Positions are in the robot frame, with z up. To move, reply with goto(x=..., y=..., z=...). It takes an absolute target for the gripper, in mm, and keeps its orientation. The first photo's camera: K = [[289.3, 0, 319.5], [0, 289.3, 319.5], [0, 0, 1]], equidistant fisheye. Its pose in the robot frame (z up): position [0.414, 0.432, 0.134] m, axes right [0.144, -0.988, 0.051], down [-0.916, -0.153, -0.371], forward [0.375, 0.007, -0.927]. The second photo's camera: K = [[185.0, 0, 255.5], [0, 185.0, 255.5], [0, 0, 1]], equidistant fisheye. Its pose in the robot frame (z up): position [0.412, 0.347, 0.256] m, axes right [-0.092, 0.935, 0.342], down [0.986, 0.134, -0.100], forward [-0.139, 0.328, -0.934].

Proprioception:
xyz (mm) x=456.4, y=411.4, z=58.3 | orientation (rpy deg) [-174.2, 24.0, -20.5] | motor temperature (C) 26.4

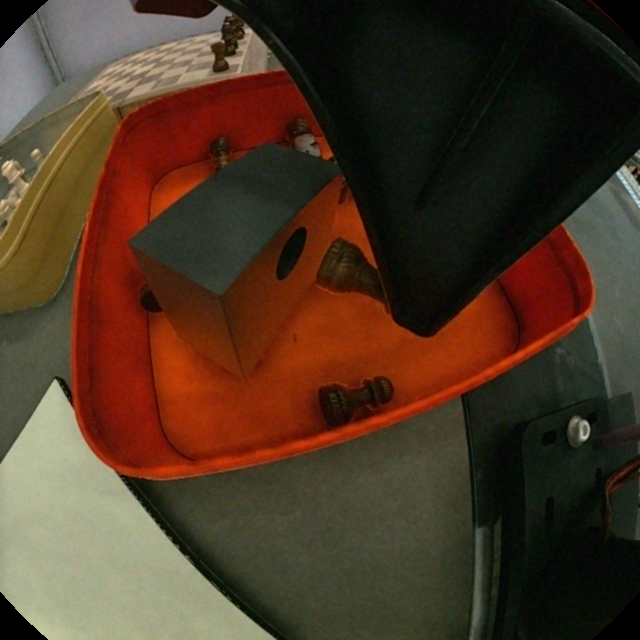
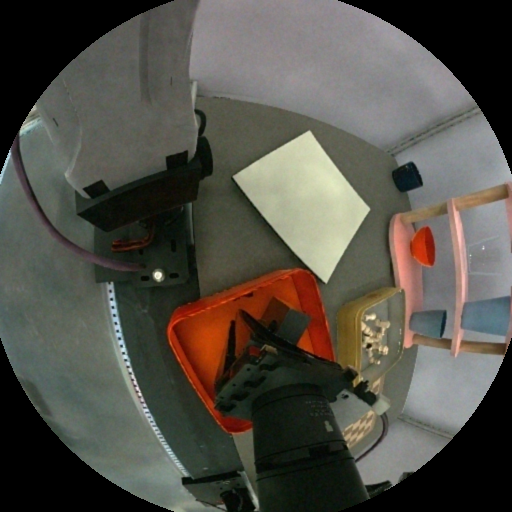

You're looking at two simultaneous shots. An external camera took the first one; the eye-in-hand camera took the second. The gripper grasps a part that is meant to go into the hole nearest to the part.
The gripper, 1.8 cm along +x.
goto(x=474.4, y=411.4, z=58.3)
